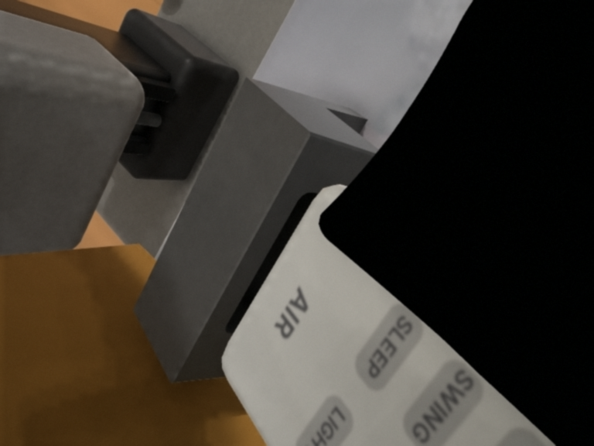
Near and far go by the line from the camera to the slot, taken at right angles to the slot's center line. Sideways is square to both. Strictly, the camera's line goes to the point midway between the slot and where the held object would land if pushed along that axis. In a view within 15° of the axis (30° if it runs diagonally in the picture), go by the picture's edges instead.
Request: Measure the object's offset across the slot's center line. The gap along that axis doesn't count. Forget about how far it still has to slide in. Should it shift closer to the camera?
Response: No
